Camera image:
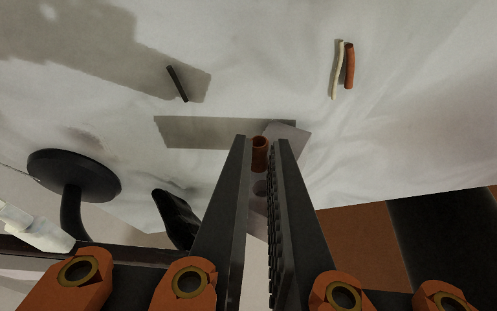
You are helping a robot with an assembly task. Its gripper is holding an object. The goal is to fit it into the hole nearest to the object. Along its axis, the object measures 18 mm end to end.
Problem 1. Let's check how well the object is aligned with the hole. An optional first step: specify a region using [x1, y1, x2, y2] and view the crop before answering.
[210, 120, 310, 220]
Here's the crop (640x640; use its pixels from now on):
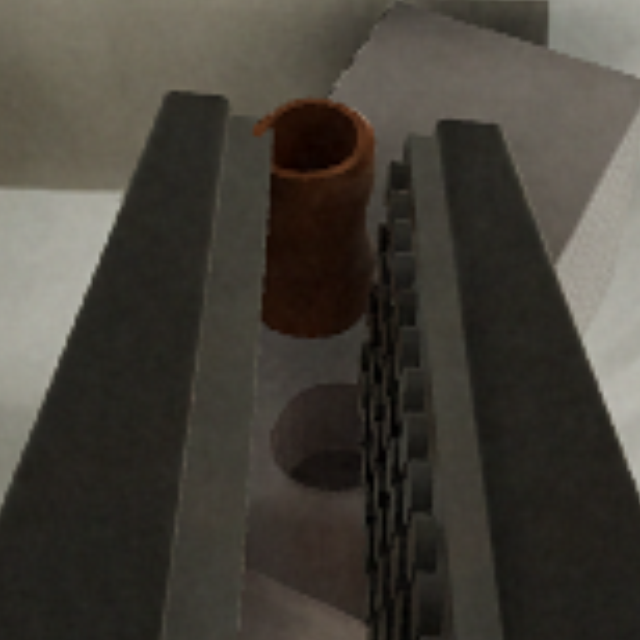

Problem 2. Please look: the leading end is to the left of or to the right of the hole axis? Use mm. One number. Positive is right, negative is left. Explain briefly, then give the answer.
Leading end at [315, 301], hole at [338, 435]
Gap along the axis ≈ 15.5 mm
Pushed straight in, it lands at [317, 416]
Its miss has a component of 20.9 px left
Scale that way ≈ 12.51 px/mm
Offset = 20.9 / 12.51 = 1.7 mm
=> -1.7

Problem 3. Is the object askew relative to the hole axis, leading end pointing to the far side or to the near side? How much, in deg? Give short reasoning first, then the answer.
Leading end at [315, 301]
10 mm back along its center line: [313, 212]
If it were straight, that would be at [312, 214]
The difference has a component of 1.7 px to the far side
At about 11.15 px/mm, that's 1.7 / 11.15 = 0.2 mm
Its back end leans asin(0.2 / 10) = 1° that way, so its leading end points to the near side
=> near side, 1°

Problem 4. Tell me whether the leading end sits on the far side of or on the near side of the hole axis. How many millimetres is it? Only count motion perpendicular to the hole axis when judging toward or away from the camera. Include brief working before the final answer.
Leading end at [315, 301], hole at [338, 435]
Gap along the axis ≈ 15.5 mm
Pushed straight in, it lands at [317, 416]
Its miss has a component of 18.9 px to the far side
Scale that way ≈ 10.56 px/mm
Offset = 18.9 / 10.56 = 1.8 mm
=> far side, 1.8 mm
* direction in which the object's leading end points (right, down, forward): [0.04, 0.65, 0.76]
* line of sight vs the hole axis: 32°
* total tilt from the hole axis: 1°
